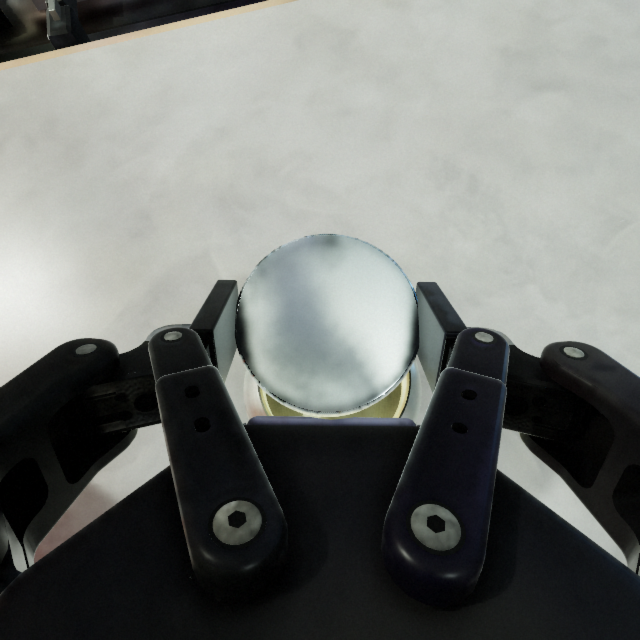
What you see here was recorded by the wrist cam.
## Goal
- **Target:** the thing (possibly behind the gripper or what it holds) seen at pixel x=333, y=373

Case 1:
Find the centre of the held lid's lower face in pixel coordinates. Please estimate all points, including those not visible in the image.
[327, 327]
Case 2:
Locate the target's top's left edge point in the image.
[255, 373]
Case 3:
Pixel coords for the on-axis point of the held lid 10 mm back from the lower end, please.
[327, 320]
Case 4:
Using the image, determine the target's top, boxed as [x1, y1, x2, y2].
[256, 302, 411, 455]
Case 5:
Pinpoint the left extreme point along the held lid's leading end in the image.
[240, 327]
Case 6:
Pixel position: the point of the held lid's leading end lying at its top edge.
[326, 247]
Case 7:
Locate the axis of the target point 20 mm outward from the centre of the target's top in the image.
[335, 362]
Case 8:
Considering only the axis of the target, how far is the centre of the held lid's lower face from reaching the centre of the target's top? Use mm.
Can't tell exactly when looking along the axis: roughly 2 to 18 mm. A look from the side would settle it.
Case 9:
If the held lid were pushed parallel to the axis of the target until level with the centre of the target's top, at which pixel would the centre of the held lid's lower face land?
[326, 336]
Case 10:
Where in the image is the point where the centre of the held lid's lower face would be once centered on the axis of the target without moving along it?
[334, 367]
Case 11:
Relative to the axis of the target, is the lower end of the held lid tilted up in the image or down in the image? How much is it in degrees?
Up, 4.5 degrees
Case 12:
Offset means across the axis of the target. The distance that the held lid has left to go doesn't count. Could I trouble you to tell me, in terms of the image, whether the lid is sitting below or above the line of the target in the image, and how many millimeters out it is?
Above, 14.9 mm
